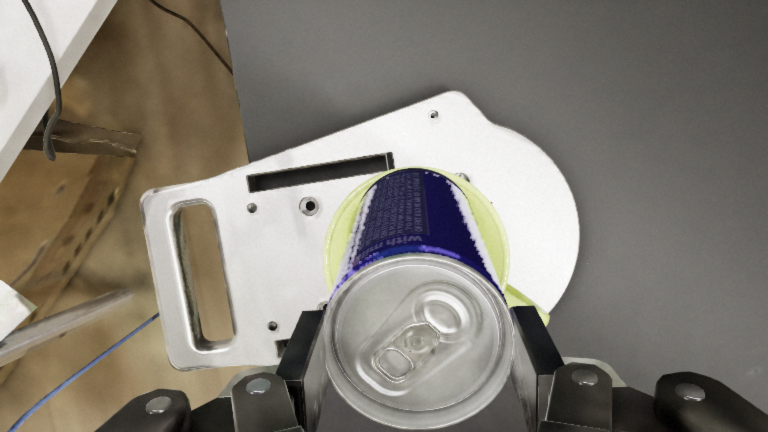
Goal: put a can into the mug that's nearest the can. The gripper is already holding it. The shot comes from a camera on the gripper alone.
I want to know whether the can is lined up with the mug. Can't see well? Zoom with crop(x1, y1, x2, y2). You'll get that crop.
crop(240, 40, 620, 420)
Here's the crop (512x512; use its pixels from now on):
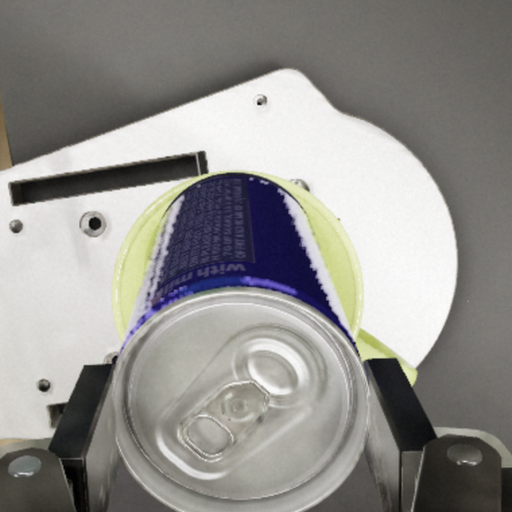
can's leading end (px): (234, 250)
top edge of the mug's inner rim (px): (237, 178)
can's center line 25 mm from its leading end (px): (235, 276)
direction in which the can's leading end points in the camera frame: [0.04, -0.29, 0.96]
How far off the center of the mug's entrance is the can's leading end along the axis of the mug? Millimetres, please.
Can't tell exactly when looking along the axis: roughly 5 to 33 mm. A look from the side would help.
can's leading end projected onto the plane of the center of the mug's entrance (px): (234, 247)
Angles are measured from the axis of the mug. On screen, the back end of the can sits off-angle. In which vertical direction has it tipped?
Down
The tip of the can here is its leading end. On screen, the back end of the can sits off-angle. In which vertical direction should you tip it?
Up
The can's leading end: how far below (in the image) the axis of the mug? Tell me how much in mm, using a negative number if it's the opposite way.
-17
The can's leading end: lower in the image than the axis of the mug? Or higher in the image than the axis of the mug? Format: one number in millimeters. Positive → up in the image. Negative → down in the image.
17
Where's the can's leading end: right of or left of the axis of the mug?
left
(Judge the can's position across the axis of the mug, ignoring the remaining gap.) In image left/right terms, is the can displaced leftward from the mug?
Yes
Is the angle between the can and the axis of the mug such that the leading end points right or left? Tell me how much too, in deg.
1° right
